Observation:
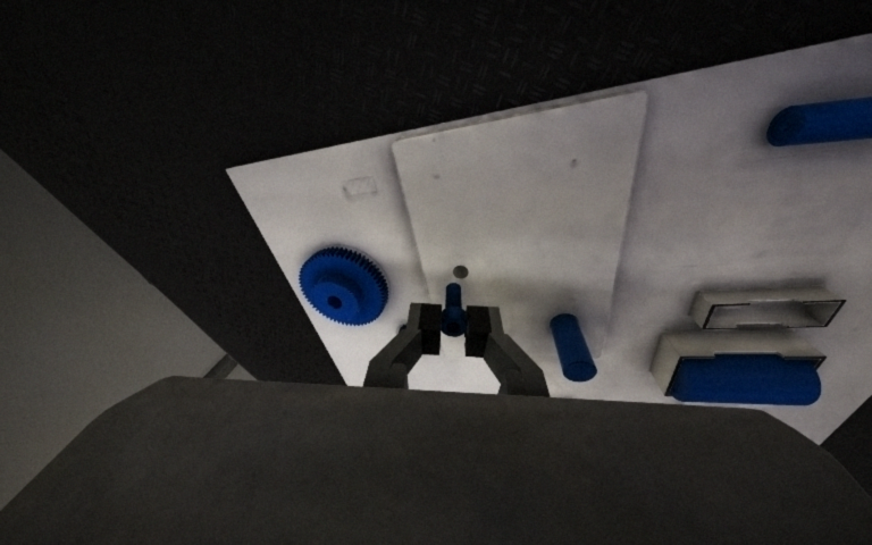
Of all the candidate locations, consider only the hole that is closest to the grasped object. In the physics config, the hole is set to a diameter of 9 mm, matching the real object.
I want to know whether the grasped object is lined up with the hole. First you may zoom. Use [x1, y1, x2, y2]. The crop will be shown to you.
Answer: [400, 240, 520, 360]
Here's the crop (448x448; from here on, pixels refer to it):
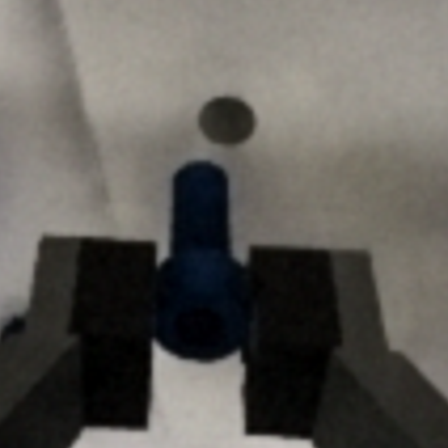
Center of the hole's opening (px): (226, 121)
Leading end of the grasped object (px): (200, 182)
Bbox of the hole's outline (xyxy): [198, 97, 255, 145]
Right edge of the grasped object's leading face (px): (228, 185)
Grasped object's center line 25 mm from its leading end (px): (200, 310)
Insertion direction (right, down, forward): [0.16, -0.54, 0.83]
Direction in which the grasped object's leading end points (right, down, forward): [0.05, -0.60, 0.80]
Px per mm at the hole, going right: 6.3
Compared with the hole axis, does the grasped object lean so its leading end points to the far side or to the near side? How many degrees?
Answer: Near side, 3°
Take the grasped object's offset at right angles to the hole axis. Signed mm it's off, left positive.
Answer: 2 mm
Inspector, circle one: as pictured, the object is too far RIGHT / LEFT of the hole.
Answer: Left
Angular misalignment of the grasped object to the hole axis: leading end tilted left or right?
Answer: Left
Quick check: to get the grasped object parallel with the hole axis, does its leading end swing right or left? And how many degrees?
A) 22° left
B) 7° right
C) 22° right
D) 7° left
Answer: B
